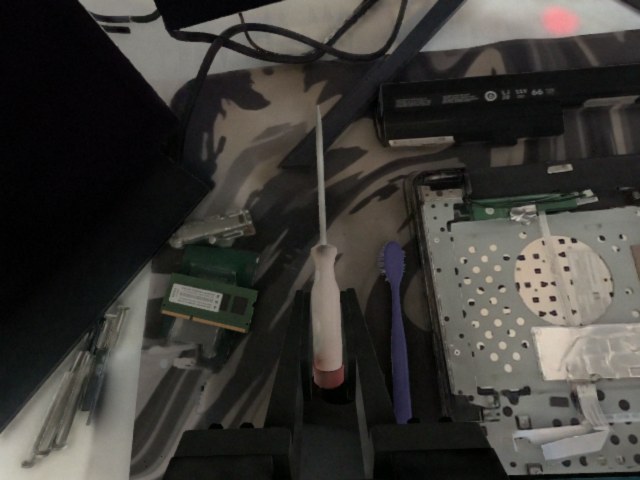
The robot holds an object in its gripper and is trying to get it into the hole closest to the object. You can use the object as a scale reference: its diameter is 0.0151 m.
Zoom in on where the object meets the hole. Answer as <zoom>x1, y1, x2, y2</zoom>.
<zoom>240, 250, 440, 450</zoom>
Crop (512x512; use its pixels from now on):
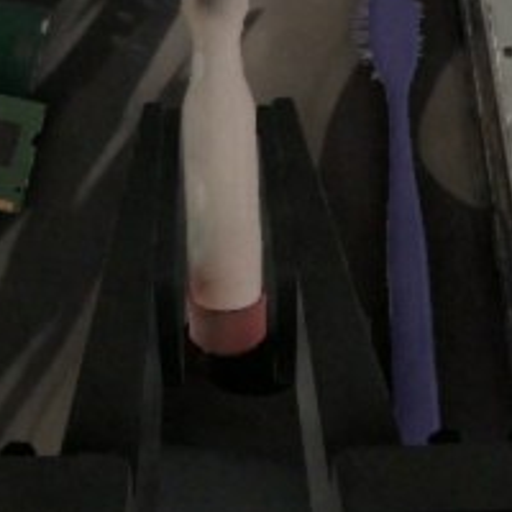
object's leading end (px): (227, 338)
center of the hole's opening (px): (252, 358)
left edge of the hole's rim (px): (199, 358)
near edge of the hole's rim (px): (253, 396)
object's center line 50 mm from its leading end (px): (217, 82)
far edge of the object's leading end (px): (228, 318)
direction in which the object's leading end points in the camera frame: [0.04, 1.00, 0.05]
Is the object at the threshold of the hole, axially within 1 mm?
yes
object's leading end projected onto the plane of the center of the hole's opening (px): (227, 341)
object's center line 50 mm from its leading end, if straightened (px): (223, 91)
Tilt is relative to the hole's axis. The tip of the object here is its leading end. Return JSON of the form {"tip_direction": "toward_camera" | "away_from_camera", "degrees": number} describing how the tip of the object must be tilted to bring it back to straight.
{"tip_direction": "away_from_camera", "degrees": 7}
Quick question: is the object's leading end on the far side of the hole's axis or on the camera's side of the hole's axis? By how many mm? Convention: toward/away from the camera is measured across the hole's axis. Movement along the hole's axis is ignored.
far side, 4.8 mm
